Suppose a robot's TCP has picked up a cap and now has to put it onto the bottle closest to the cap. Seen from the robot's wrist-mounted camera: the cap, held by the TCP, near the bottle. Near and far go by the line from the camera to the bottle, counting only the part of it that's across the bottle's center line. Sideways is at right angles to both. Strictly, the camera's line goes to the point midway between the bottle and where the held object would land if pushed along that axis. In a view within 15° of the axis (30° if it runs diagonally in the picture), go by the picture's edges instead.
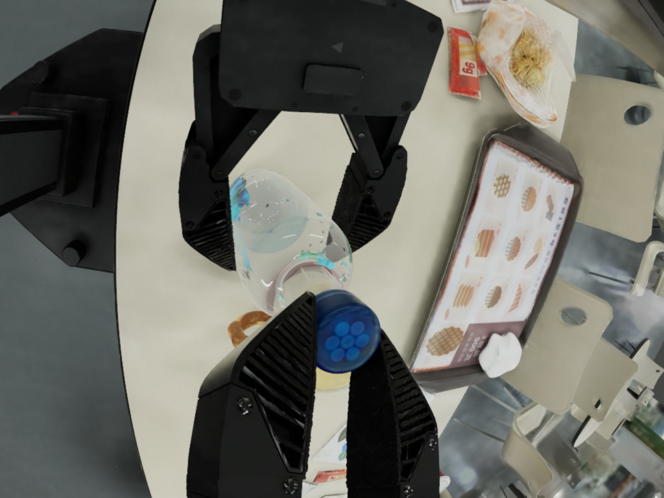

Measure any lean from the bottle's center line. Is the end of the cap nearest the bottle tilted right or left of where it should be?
left

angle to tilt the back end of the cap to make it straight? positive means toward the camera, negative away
-5°

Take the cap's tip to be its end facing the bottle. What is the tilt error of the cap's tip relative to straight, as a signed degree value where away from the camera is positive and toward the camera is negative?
+5°

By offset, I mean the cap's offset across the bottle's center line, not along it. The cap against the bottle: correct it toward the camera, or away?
toward the camera

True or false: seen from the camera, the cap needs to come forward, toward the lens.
True

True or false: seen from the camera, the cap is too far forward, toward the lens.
False
